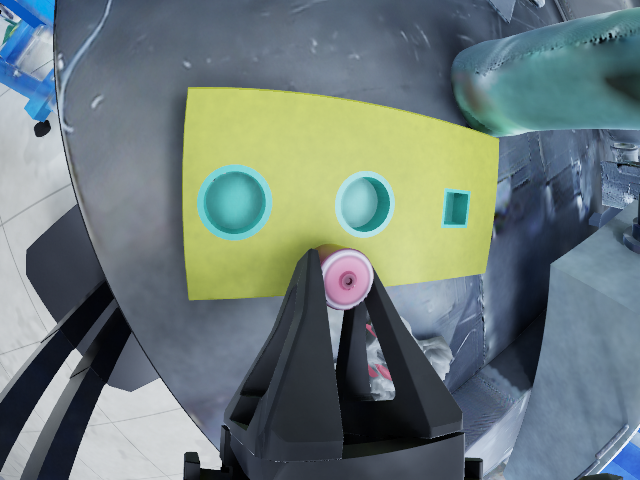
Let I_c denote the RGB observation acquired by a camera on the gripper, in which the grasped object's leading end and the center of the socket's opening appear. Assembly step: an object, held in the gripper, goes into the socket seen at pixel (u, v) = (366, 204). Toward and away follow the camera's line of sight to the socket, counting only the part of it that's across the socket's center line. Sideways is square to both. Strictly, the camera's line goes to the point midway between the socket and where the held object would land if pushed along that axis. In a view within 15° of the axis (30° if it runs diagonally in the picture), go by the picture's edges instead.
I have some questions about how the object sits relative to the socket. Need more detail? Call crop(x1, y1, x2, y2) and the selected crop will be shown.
crop(170, 130, 470, 430)
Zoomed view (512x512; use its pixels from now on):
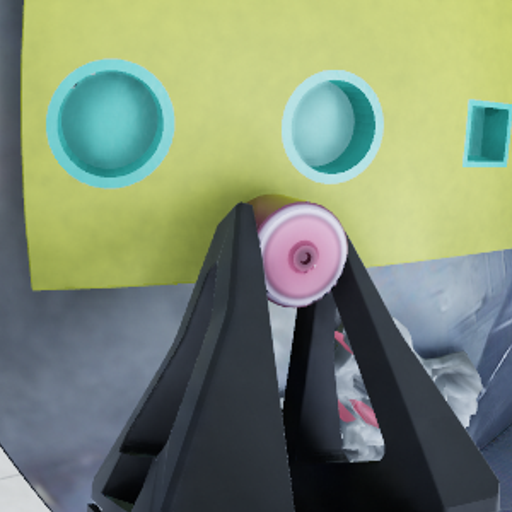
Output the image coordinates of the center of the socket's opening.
[335, 127]
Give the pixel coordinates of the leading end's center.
[271, 241]
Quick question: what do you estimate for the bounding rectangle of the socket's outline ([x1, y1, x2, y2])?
[291, 79, 375, 173]
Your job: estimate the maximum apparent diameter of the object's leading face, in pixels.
95
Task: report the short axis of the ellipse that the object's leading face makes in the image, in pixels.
86
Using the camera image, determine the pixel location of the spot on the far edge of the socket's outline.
[370, 148]
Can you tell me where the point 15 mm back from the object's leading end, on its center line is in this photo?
[294, 252]
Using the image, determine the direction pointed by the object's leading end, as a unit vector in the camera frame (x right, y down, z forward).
[-0.34, -0.09, 0.93]
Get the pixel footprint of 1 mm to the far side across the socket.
3.2
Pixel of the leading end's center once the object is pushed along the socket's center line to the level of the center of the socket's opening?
[265, 235]
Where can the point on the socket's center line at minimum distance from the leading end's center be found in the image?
[343, 129]
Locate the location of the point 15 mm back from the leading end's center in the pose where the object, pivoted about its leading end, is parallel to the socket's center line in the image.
[292, 260]
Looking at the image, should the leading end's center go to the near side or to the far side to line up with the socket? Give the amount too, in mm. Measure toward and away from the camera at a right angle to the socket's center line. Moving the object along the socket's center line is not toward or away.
4 mm to the far side
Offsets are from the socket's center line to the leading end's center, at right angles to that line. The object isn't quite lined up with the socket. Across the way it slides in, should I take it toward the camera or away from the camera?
away
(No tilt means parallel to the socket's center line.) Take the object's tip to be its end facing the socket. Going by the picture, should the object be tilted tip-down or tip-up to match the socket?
tip-up
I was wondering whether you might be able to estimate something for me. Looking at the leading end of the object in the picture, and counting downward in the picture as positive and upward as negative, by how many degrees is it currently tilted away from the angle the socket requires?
+7°
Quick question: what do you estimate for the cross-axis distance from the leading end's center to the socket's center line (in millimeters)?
36
